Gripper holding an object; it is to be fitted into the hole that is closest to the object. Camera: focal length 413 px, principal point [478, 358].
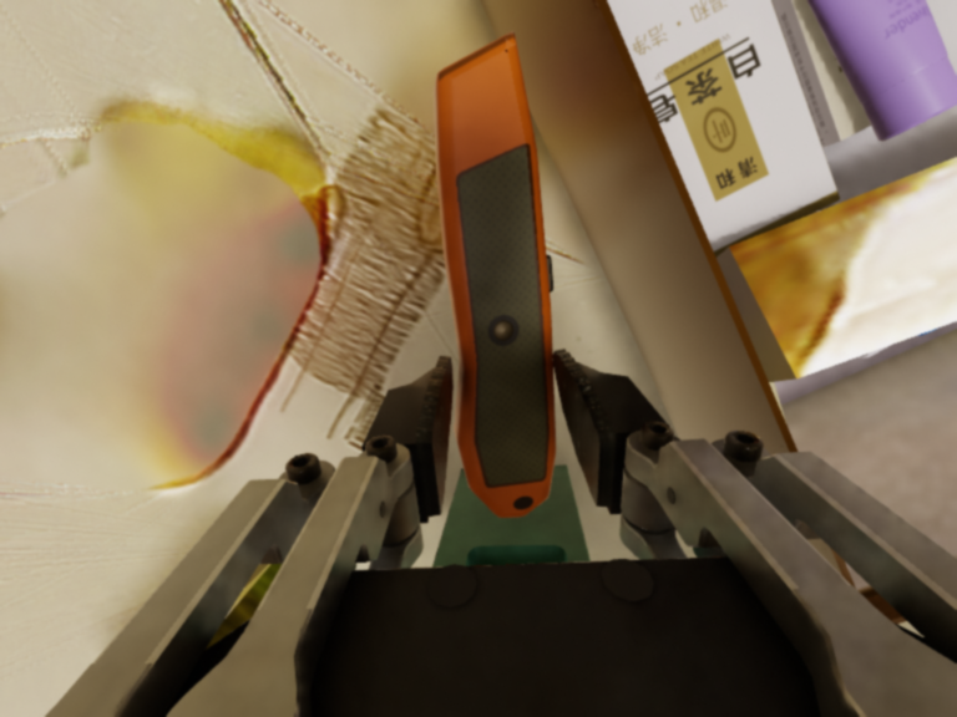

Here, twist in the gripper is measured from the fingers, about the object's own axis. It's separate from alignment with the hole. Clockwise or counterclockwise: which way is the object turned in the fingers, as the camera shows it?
counterclockwise

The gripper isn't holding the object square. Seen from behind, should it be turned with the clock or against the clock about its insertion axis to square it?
It should be turned with the clock.

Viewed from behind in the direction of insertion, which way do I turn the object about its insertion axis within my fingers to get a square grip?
Clockwise

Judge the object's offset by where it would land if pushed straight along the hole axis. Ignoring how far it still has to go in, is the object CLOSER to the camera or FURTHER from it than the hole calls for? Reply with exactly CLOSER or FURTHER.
FURTHER

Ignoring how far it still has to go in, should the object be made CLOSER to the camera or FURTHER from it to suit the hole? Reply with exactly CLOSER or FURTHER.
CLOSER

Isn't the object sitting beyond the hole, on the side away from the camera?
Yes

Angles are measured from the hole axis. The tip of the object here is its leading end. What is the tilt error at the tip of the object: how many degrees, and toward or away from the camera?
6° away from the camera

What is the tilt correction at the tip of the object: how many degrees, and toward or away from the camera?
6° toward the camera

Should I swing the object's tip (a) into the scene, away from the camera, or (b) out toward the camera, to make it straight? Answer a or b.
b

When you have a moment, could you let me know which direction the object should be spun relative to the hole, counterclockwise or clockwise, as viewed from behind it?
Clockwise
